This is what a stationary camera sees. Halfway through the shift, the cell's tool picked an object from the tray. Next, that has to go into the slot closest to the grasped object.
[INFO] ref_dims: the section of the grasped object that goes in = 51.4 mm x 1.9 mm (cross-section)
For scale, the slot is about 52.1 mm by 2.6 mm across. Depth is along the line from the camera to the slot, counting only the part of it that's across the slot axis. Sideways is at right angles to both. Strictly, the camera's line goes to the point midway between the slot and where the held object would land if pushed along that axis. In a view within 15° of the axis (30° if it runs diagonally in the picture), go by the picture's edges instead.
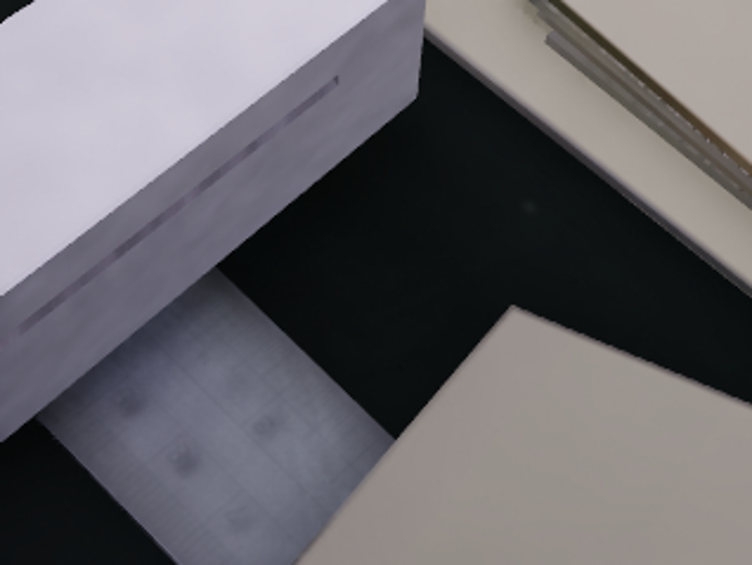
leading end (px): x=370, y=475
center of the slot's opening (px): x=155, y=223
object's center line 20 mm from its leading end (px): x=530, y=553
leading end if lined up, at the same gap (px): x=391, y=450
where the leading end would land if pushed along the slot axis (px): x=136, y=248

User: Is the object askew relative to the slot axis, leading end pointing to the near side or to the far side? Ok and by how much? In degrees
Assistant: far side, 20°

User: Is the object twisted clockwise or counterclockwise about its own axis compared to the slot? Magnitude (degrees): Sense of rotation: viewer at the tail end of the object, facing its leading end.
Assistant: clockwise, 11°

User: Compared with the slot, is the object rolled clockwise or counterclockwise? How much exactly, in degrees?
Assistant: clockwise, 11°
